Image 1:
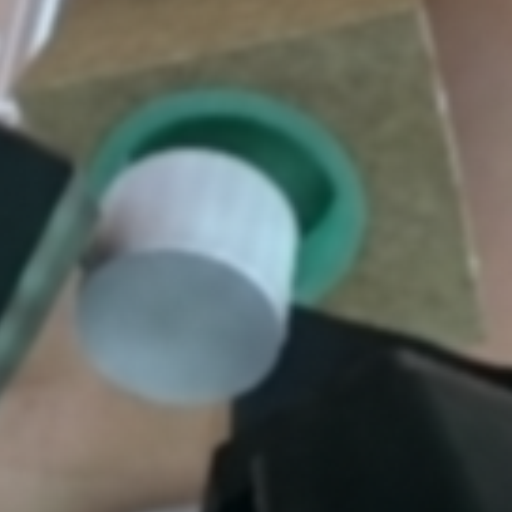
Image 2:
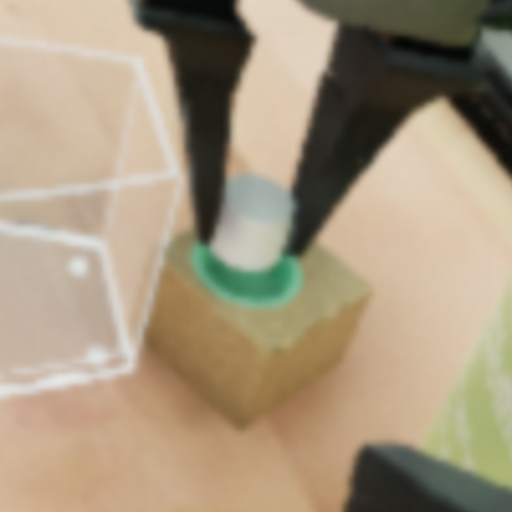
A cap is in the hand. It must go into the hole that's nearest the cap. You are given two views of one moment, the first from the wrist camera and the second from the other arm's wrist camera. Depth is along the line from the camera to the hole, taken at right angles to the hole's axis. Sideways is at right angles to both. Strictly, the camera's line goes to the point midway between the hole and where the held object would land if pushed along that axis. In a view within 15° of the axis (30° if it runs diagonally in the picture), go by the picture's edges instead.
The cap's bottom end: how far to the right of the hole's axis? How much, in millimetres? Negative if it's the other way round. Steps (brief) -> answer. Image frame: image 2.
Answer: Leading end at [243, 243], hole at [247, 265]
Gap along the axis ≈ 7.6 mm
Pushed straight in, it lands at [237, 262]
Its miss has a component of 10.5 px to the left
Scale that way ≈ 3.32 px/mm
Offset = 10.5 / 3.32 = 3.2 mm
So: -3.2
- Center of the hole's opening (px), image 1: [223, 214]
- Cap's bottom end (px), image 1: [197, 232]
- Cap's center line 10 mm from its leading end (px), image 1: [186, 284]
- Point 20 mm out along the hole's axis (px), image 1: [202, 312]
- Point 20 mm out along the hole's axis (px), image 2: [263, 215]
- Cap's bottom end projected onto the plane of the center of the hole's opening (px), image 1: [205, 198]

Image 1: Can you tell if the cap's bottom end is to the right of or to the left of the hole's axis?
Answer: Left

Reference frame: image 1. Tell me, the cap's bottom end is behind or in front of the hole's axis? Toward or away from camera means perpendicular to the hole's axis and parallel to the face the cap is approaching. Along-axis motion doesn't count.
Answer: In front

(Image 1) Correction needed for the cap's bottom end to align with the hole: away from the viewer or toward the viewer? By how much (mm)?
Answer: 1.7 mm away
